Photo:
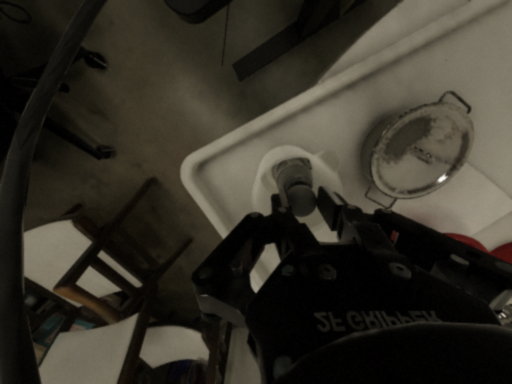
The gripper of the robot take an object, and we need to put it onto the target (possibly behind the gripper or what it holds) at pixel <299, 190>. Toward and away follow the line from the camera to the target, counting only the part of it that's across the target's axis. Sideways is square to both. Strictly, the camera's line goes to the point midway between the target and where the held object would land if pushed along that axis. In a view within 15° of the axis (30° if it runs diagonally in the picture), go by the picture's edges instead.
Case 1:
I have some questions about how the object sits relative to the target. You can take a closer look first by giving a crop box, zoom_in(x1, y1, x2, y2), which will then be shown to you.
zoom_in(260, 150, 360, 250)
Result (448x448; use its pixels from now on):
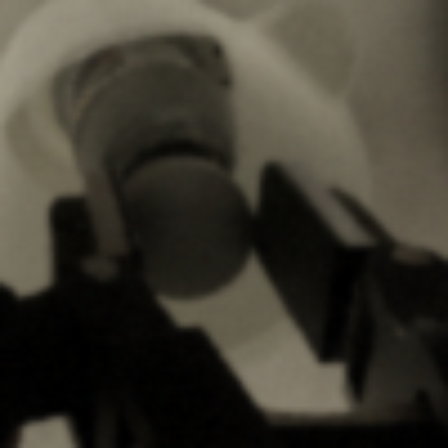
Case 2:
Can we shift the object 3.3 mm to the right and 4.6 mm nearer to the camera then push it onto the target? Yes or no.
No. Swing the object's tail end 6 deg to the left and 13 deg further from the camera, pivoting on its leading end. Then make that move, and guide it straight on.
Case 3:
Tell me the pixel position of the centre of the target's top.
(175, 183)
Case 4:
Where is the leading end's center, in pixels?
(177, 226)
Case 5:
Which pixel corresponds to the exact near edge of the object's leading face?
(146, 163)
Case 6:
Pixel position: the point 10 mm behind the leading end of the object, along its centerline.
(188, 237)
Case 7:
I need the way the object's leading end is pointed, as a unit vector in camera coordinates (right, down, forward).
[0.02, -0.18, 0.98]
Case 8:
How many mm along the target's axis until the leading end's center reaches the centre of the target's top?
9.2 mm
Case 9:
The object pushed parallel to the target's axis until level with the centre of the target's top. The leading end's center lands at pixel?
(169, 207)
